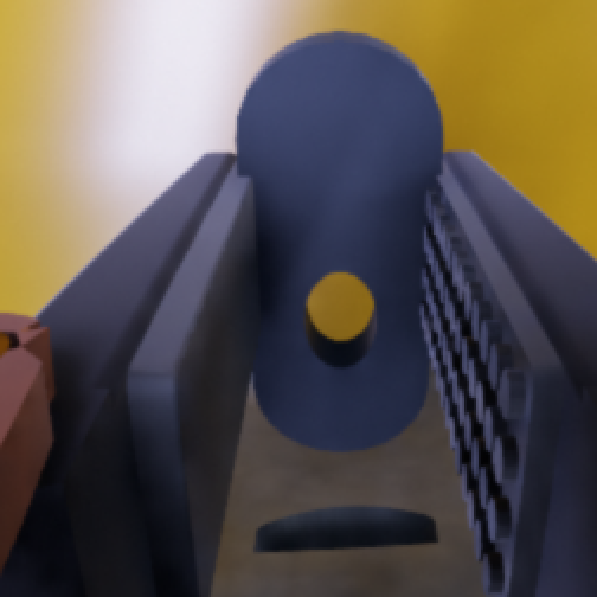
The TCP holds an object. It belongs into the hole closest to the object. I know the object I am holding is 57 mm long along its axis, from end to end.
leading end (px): (341, 438)
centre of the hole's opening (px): (345, 526)
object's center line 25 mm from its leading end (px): (340, 285)
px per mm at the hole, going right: 6.5
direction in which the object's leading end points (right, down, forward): [0.01, 0.83, 0.55]
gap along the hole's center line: 0.0168 m
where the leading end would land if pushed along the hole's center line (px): (348, 533)
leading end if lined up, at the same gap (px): (338, 432)

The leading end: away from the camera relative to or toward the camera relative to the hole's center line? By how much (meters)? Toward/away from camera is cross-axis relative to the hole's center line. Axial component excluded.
toward, 0.0018 m

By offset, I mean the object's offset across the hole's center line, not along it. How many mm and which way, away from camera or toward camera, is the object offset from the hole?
1.8 mm toward the camera.

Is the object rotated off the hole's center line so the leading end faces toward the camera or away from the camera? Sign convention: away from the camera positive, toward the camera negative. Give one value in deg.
10.0

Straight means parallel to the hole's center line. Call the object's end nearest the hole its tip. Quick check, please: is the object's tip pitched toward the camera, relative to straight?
No

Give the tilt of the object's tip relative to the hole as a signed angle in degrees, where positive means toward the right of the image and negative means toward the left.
-3.3°

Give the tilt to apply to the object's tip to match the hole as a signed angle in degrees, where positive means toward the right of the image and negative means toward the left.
+3.3°
